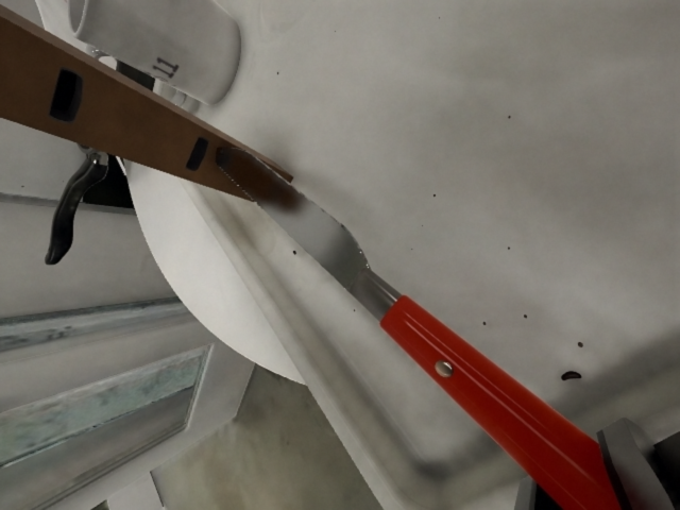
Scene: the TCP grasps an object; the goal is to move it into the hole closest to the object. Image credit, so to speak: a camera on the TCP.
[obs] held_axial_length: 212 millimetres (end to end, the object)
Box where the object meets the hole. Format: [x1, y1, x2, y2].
[160, 110, 270, 220]
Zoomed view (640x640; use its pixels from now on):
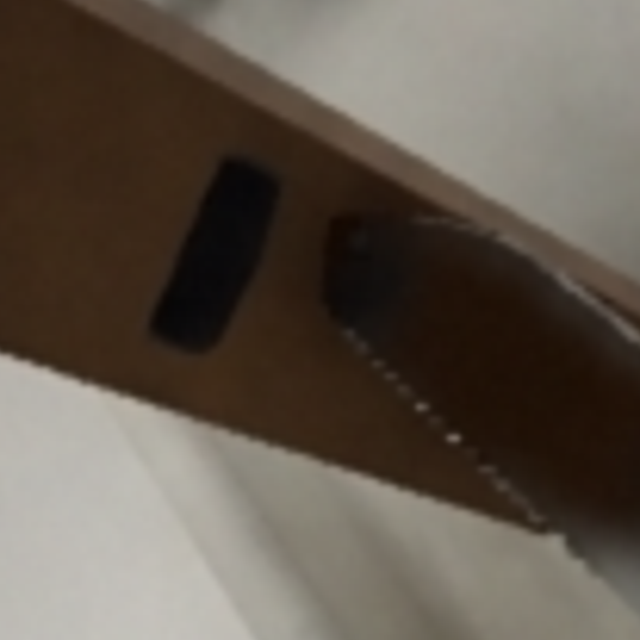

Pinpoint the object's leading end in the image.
(332, 230)

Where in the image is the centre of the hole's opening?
(220, 259)

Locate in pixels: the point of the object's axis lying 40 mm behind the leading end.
(558, 427)

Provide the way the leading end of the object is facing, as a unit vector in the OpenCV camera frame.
[-0.69, -0.59, 0.42]

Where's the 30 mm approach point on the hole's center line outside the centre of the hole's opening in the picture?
(367, 413)

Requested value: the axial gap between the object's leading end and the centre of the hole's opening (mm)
1.1 mm

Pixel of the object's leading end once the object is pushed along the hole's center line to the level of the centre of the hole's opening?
(327, 226)

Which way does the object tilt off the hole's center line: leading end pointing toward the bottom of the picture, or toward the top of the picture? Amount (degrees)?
0°

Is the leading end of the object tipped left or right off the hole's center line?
Left

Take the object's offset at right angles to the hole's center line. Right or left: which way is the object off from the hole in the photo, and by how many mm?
Right, 10.0 mm
